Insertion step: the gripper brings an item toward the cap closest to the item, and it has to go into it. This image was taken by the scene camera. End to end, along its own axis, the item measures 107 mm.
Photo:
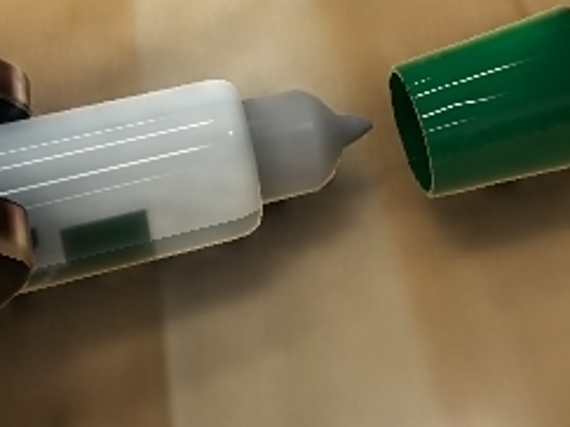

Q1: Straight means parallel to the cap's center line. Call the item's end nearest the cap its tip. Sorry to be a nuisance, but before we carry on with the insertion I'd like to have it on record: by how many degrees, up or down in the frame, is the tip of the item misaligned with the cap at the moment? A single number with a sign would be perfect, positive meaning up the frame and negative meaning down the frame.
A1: -2.8°
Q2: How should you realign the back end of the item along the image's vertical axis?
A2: Tilt it down
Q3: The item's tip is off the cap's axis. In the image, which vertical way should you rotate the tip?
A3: Up
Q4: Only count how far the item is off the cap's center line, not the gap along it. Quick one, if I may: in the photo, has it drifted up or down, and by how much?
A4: Up, 2.0 mm
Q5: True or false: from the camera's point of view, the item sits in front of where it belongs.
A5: False
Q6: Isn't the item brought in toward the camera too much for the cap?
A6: No
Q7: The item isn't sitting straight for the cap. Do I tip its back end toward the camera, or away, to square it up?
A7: Away
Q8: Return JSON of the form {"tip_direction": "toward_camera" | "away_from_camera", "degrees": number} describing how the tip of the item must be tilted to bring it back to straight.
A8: {"tip_direction": "toward_camera", "degrees": 4.2}
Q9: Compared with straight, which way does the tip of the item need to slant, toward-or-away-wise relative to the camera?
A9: Toward the camera
